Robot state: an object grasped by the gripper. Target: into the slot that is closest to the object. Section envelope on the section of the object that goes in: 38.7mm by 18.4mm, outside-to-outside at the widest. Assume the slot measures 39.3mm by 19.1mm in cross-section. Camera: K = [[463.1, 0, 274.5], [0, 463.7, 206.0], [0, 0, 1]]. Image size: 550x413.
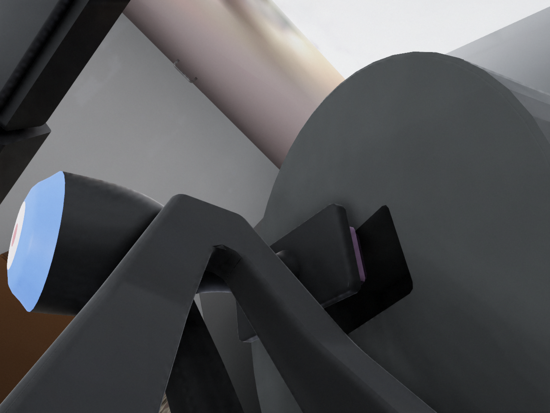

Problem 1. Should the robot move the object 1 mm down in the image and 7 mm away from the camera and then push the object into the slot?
No. That move goes the wrong way. Swing the object's back end 3° down in the image and 9° away from the camera, pivoting on its leading end. Roll it 5° counterclockwise, as seen from its back end. Shift the object 1 mm down in the image and 7 mm toward the camera. Then guide it straight in.

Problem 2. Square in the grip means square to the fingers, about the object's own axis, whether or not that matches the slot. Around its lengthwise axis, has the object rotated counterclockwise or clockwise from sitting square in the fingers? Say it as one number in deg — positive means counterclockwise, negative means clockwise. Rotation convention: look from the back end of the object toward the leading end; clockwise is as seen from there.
-20

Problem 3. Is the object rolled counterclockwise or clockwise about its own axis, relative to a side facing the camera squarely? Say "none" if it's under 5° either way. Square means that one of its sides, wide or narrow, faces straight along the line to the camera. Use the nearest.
Counterclockwise
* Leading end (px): (311, 282)
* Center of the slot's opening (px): (343, 288)
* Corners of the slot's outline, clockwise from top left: (295, 286), (386, 201), (415, 289), (307, 360)
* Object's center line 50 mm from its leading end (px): (83, 246)
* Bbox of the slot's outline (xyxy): [295, 201, 415, 360]
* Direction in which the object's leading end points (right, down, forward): [0.81, 0.21, 0.55]
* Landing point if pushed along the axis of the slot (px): (327, 284)
